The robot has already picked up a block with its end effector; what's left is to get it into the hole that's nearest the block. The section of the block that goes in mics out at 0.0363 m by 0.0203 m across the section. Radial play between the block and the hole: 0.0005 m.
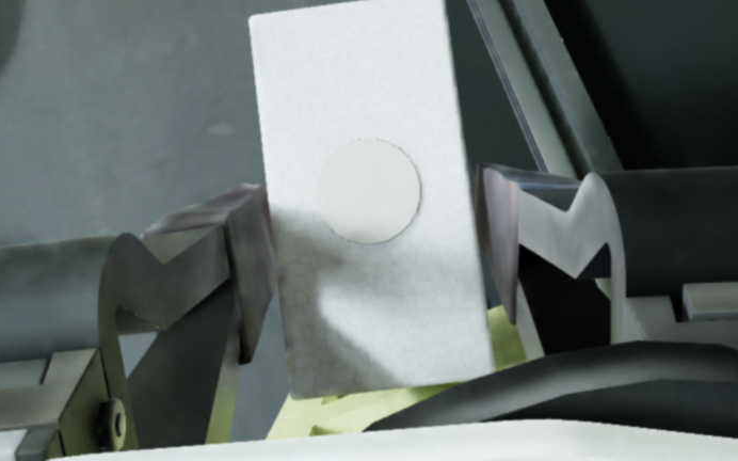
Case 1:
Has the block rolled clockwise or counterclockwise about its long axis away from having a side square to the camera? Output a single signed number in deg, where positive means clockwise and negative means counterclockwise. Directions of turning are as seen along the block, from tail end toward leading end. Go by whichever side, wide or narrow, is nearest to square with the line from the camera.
3

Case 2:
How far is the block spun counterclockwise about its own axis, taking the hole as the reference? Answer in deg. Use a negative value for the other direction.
2
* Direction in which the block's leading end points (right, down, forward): [0.12, 0.99, -0.11]
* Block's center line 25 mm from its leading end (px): [377, 244]
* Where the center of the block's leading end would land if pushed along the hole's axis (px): [406, 410]
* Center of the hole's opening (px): [397, 410]

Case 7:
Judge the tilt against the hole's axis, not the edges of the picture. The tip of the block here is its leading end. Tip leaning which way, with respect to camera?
Toward the camera.
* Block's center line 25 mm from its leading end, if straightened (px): [344, 253]
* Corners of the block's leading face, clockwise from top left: [305, 380], [488, 358], [497, 378], [289, 402]
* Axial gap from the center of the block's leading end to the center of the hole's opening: 6.0 mm

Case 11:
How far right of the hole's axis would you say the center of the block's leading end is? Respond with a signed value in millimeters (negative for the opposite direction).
1.6

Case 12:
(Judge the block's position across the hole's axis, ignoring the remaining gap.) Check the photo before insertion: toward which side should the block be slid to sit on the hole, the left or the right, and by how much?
The left, 1.6 mm

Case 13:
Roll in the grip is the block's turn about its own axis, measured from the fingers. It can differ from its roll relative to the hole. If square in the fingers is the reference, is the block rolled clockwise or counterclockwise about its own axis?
Clockwise
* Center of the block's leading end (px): [394, 379]

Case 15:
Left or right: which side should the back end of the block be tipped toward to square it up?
Left
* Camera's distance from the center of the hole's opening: 17.1 cm

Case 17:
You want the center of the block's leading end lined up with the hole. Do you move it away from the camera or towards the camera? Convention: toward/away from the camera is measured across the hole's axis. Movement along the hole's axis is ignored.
Away

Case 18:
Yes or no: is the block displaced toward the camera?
Yes
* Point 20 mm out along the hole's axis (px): [357, 310]
